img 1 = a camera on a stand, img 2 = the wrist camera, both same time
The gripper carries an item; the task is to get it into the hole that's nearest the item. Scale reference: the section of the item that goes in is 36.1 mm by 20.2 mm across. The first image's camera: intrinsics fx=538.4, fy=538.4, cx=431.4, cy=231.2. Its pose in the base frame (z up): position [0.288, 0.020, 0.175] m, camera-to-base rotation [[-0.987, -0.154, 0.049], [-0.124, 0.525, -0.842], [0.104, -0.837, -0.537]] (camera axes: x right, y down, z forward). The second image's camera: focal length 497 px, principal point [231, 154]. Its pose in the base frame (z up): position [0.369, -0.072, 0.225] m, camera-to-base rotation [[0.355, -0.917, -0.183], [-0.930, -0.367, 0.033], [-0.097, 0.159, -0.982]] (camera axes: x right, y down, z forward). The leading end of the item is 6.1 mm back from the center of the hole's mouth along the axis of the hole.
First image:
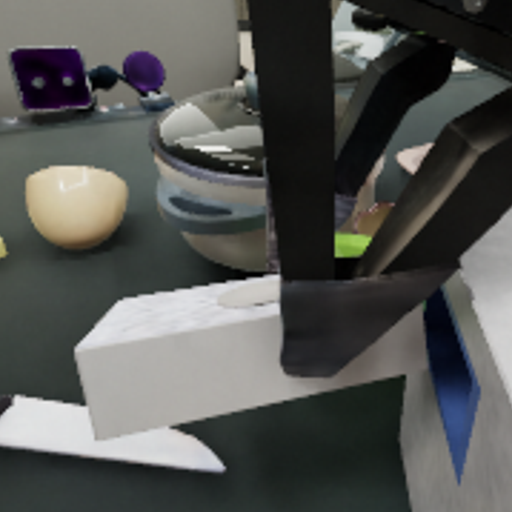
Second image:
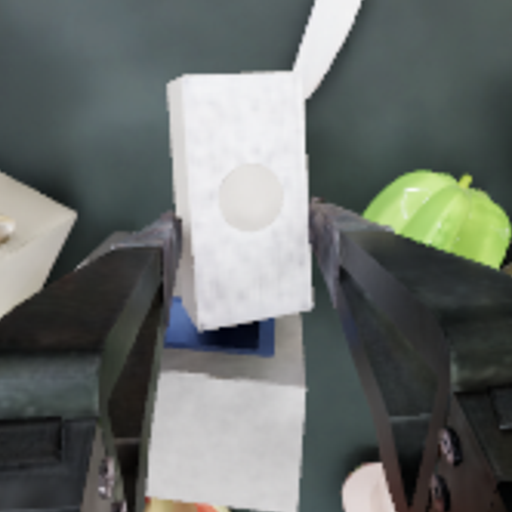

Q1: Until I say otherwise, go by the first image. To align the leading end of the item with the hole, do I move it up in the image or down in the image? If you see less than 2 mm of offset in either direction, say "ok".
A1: down
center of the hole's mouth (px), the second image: [193, 321]
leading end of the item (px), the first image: [407, 307]
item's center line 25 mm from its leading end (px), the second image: [241, 229]

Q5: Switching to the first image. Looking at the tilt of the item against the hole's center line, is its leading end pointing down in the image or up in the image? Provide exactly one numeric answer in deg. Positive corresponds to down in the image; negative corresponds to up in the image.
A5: -7

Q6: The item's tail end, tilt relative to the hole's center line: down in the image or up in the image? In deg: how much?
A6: 7° down
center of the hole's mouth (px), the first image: [442, 351]
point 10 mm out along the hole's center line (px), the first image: [402, 354]
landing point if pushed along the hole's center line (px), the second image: [245, 327]
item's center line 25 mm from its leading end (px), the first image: [311, 324]
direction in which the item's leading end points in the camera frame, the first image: [0.95, -0.14, 0.27]
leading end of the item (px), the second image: [246, 308]

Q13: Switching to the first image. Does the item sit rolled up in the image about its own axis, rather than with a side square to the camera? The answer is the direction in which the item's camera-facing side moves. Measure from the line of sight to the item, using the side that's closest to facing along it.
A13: no

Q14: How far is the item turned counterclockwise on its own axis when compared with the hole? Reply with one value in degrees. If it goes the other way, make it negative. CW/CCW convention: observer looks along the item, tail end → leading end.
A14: +24

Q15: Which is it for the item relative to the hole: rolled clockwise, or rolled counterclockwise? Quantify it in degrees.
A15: 24° counterclockwise

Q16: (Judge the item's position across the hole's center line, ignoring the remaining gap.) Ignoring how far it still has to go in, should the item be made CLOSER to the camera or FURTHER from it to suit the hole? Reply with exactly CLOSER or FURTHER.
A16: CLOSER

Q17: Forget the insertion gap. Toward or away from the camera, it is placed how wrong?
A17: Too far away from the camera
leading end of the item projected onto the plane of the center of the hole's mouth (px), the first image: [429, 305]
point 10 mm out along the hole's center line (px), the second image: [194, 292]

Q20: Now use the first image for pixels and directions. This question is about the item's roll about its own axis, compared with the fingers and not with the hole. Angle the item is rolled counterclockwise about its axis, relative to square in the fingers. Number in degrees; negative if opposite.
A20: +17
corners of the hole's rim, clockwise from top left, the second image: [139, 298], [261, 308], [257, 350], [115, 337]

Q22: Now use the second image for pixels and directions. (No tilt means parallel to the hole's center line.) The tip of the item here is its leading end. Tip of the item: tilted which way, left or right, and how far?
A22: 6° to the right

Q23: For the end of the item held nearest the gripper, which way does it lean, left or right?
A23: left
